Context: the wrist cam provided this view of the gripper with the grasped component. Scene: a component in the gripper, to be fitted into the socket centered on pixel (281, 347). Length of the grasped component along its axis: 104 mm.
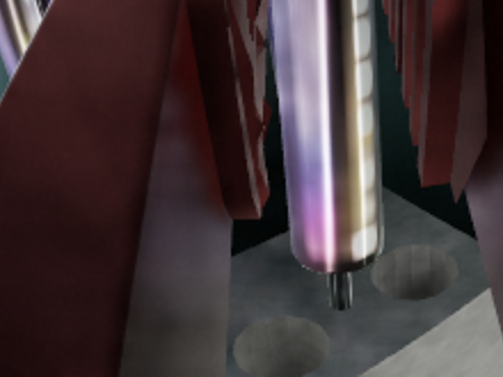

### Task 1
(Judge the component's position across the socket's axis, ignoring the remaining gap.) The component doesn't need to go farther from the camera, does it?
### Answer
No, it doesn't.
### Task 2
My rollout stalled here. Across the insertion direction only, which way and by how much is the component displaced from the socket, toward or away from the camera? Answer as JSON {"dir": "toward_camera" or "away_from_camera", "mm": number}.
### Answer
{"dir": "away_from_camera", "mm": 2.1}
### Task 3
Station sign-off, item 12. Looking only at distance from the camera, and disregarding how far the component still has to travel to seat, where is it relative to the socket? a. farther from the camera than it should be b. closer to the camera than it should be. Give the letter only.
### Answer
a
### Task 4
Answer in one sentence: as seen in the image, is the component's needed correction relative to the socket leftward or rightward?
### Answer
Its needed correction is leftward.
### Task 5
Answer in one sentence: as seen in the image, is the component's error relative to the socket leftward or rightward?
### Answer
Its error is rightward.
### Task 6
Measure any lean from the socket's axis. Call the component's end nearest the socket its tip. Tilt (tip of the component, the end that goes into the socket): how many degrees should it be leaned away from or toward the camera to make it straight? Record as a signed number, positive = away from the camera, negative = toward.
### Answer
4°
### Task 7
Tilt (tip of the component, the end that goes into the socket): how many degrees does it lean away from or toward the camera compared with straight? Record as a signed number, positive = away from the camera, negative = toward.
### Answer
-4°
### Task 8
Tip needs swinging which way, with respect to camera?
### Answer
Away from the camera.
